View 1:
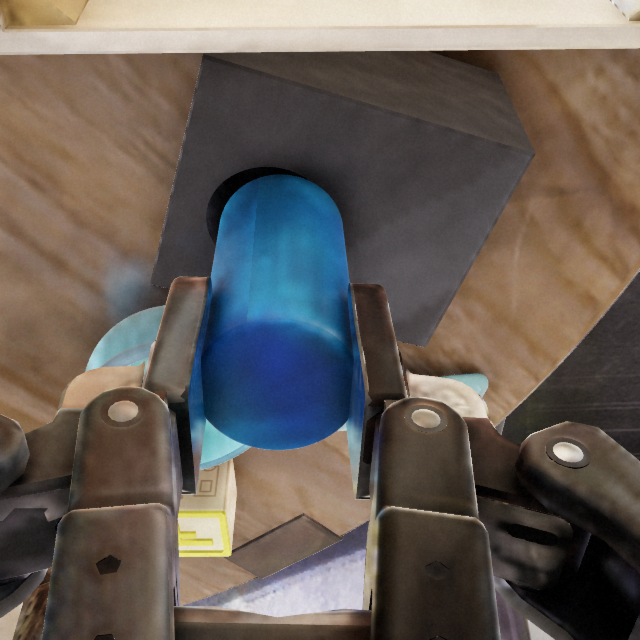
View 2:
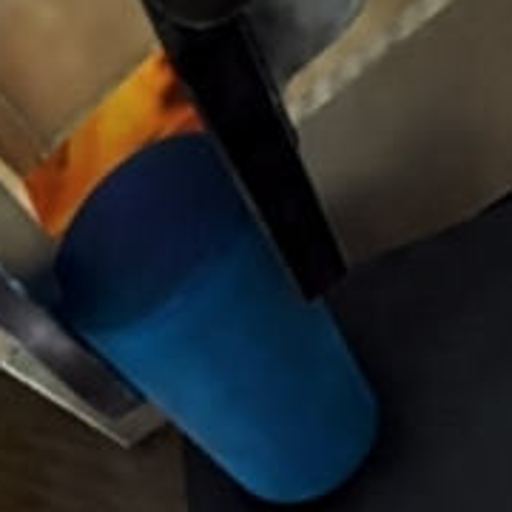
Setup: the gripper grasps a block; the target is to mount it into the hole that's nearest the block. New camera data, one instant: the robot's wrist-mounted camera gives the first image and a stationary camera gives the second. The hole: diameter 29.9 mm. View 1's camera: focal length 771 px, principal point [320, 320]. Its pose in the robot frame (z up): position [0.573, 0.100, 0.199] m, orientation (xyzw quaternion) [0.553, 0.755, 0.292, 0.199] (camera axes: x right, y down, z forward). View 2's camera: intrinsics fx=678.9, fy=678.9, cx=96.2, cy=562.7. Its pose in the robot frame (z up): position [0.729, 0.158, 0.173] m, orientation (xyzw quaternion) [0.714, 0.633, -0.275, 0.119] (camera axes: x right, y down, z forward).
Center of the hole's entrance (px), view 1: [268, 221]
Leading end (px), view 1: [281, 230]
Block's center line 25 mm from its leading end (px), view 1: [280, 285]
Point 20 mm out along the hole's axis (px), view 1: [266, 272]
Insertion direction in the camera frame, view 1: [-0.02, -0.66, 0.75]
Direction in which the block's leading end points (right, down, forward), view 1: [-0.03, -0.56, 0.83]
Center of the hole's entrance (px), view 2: [290, 447]
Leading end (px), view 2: [299, 433]
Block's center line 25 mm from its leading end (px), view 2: [248, 368]
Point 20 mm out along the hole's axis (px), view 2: [255, 411]
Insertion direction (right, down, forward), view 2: [0.54, 0.18, 0.82]
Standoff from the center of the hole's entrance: 0.0035 m
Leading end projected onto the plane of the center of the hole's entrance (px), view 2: [305, 439]
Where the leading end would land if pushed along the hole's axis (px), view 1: [281, 222]
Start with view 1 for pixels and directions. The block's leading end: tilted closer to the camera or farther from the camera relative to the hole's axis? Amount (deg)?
7° farther
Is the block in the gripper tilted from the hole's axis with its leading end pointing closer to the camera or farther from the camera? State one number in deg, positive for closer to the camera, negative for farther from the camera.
-7
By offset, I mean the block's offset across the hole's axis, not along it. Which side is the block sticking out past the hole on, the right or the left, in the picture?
right
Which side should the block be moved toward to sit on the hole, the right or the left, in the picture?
left
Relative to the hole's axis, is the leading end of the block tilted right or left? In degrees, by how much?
0°
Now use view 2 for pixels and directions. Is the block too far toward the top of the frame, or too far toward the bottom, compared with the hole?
Too far toward the top
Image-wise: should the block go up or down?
Down
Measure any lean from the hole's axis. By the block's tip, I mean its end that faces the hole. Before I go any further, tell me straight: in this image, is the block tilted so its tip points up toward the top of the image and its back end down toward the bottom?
No
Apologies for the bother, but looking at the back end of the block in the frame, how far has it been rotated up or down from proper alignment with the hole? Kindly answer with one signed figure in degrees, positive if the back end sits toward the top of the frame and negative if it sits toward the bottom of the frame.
+7°
